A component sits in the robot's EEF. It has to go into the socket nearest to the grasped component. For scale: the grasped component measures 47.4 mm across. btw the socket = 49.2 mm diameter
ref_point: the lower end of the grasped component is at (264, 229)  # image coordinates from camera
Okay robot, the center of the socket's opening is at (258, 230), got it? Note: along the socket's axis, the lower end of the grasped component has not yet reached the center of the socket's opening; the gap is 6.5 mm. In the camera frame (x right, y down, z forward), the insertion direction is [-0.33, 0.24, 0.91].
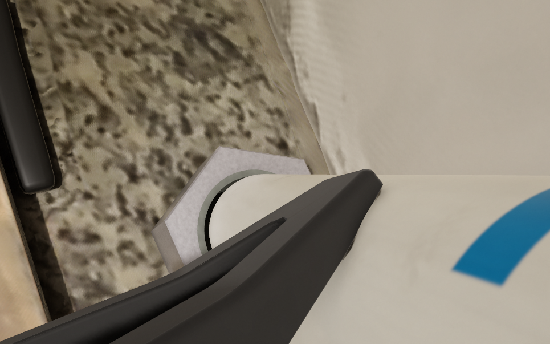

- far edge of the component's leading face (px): (315, 215)
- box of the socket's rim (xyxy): [204, 176, 309, 287]
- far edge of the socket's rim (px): (306, 215)
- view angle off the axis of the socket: 20°
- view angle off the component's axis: 14°
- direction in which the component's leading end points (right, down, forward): [-0.20, 0.02, 0.98]
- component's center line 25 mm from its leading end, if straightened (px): (286, 222)
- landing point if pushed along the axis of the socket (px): (259, 230)
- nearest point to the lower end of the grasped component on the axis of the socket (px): (263, 228)

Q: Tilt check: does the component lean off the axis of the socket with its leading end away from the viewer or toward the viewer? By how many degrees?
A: 11° away

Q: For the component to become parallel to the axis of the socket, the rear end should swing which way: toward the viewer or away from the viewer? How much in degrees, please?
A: 11° away

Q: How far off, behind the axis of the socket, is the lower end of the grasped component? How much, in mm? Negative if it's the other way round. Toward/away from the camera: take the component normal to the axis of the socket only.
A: 0.1

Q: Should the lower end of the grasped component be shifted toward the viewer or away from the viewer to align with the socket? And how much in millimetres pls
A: 0.1 mm toward

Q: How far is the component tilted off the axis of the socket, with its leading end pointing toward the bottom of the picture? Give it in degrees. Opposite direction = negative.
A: -10
